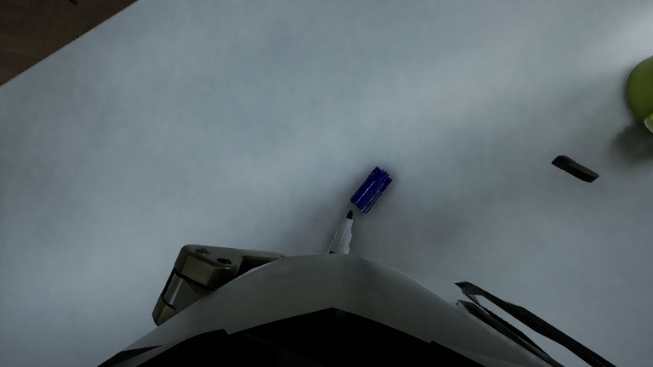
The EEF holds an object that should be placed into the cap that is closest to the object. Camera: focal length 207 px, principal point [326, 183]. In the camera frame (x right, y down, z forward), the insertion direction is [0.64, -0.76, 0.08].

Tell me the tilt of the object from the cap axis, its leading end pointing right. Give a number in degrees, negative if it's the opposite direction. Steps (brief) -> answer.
Leading end at [351, 210]
30 mm back along its center line: [339, 246]
If it were straight, that would be at [327, 239]
The difference has a component of 14.0 px right
At about 1.3 px/mm, that's 14.0 / 1.3 = 10.8 mm
Its back end leans asin(10.8 / 30) = 21° that way, so its leading end points left
So: -21
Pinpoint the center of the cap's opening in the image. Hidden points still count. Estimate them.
[355, 205]
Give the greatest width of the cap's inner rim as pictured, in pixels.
16 px
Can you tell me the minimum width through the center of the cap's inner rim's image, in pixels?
1 px
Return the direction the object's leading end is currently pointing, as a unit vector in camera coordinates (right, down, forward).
[0.32, -0.93, 0.18]
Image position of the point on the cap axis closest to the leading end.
[351, 210]
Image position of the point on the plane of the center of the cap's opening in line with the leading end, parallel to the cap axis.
[356, 204]
